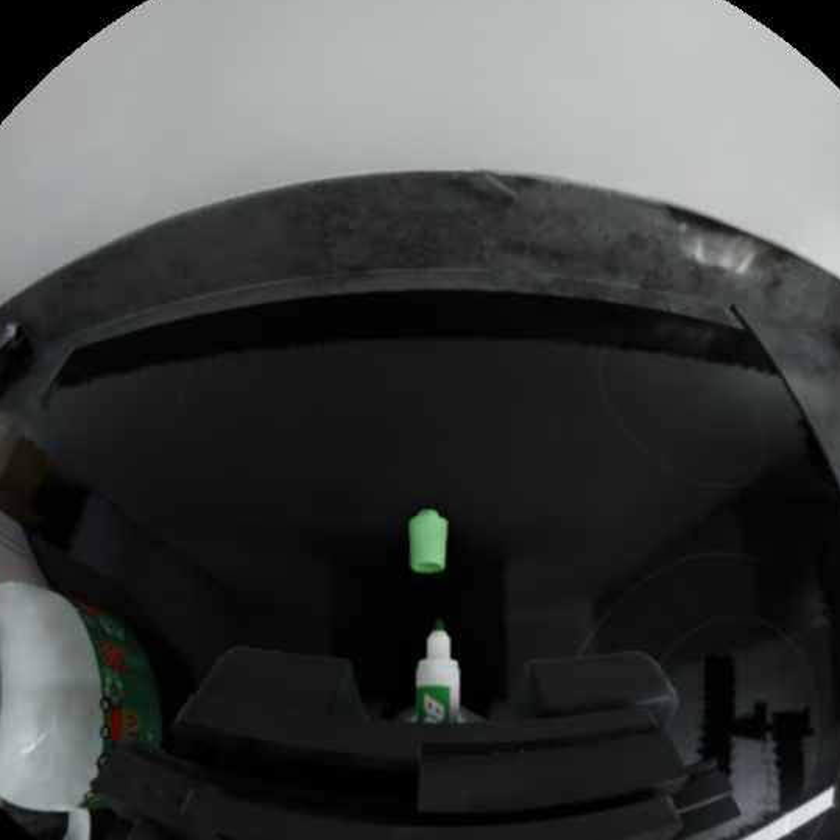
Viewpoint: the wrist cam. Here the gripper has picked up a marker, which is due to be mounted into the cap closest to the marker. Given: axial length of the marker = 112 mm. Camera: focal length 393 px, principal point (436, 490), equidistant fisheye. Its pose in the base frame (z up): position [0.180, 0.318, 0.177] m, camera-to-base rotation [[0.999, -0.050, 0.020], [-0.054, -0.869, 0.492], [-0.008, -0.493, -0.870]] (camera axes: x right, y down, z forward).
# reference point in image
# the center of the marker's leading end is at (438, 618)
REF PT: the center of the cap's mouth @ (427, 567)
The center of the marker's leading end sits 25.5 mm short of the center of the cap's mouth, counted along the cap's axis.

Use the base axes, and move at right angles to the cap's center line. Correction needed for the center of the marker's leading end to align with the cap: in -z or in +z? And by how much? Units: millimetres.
Unclear from this view: somewhere between 13.0 mm -z and 3.0 mm -z. I'd look again from closer, or from another side.

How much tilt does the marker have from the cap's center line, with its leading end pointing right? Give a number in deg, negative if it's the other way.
+0.6

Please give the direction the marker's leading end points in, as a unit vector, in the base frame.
[0.07, 0.99, -0.10]

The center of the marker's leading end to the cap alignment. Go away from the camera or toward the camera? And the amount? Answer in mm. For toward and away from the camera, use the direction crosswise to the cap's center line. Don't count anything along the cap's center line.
Unclear from this view: probably between 1.0 mm away and 11.0 mm away. A closer look or another angle would help.

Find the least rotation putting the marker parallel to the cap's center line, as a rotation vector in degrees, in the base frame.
[5, 0, 0]

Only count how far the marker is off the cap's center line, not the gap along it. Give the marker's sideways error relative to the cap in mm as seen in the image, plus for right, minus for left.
+5.3 mm

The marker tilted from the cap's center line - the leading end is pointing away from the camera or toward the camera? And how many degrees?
Away, 5.3 degrees

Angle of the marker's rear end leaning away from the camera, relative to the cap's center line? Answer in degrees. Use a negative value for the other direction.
-5.3
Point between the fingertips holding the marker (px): (435, 715)
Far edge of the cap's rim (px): (427, 572)
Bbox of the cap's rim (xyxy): [412, 562, 442, 572]
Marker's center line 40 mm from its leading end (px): (437, 711)
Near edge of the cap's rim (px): (427, 562)
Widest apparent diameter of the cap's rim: 30 px
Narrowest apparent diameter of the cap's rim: 9 px
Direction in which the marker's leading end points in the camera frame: [0.02, -0.82, 0.57]
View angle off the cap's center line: 71.6 degrees
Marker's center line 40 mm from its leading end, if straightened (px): (438, 711)
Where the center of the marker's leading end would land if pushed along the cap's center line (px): (439, 563)
